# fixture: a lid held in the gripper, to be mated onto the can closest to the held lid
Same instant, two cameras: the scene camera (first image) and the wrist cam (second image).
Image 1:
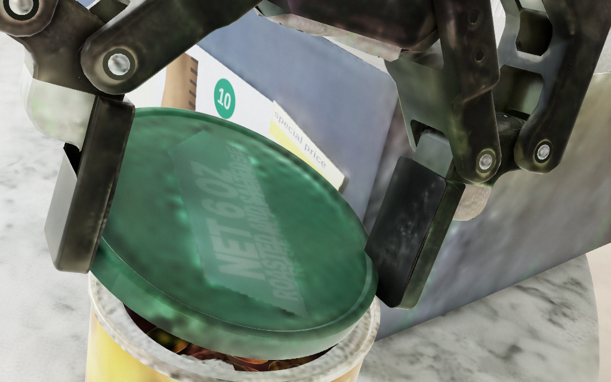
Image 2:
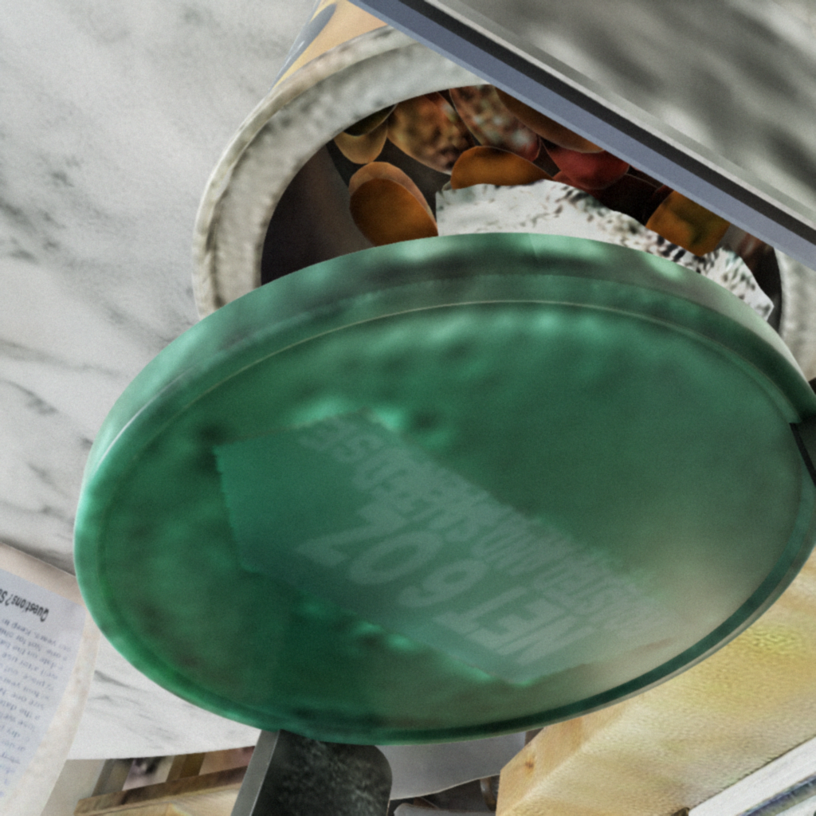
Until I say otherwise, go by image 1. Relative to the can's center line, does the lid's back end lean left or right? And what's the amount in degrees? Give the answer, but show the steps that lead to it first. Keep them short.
Leading end at [224, 227]
10 mm back along its center line: [239, 199]
If it were straight, that would be at [230, 195]
The difference has a component of 9.9 px right
At about 3.84 px/mm, that's 9.9 / 3.84 = 2.6 mm
Its back end leans asin(2.6 / 10) = 15° that way, so its leading end points left
Final answer: 15° right
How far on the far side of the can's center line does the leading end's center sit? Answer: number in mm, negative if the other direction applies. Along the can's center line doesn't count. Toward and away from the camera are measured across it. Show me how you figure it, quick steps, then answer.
Image 1: leading end at [224, 227], can at [239, 280]
Image 2: leading end at [454, 530], can at [504, 341]
Let g be the gap along the axis, d the offset away from image 1's camera, and s the offset to the right in image 1
s ≈ -6.9 mm
In image 1 it looks 13.1 mm out along the axis: 0.8 g + 0.6 d + 0.01 s = 13.1
In image 2 it looks 23.9 mm out along the axis: 0.68 g - 0.67 d - 0.3 s = 23.9
Solving: g = 23.2 mm, d = -9.0 mm
Final answer: -9.0
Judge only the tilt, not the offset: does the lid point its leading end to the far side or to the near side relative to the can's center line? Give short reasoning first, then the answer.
Leading end at [224, 227]
10 mm back along its center line: [239, 199]
If it were straight, that would be at [230, 195]
The difference has a component of 1.4 px to the near side
At about 1.93 px/mm, that's 1.4 / 1.93 = 0.7 mm
Its back end leans asin(0.7 / 10) = 4° that way, so its leading end points to the far side
Final answer: far side
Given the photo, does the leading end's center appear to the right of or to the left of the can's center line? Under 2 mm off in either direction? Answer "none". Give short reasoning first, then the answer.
Leading end at [224, 227], can at [239, 280]
Gap along the axis ≈ 23.1 mm
Pushed straight on, it lands at [212, 294]
Its miss has a component of 24.0 px left
Scale that way ≈ 3.47 px/mm
Offset = 24.0 / 3.47 = 6.9 mm
Final answer: left
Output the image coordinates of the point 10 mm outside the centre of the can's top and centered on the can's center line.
[245, 252]
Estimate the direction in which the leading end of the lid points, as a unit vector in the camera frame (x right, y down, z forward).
[-0.45, 0.74, 0.50]
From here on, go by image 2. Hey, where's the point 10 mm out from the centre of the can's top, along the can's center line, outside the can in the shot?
[496, 396]
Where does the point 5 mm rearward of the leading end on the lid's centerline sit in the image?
[459, 563]
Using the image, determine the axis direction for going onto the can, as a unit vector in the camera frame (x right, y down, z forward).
[0.17, -0.72, 0.67]
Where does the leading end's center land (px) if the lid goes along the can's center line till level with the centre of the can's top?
[477, 396]
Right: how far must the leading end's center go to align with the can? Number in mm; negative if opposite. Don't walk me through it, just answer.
+2.5
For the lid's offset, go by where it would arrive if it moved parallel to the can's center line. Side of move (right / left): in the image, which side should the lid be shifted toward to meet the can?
Right
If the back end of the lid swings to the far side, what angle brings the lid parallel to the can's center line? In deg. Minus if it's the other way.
+3
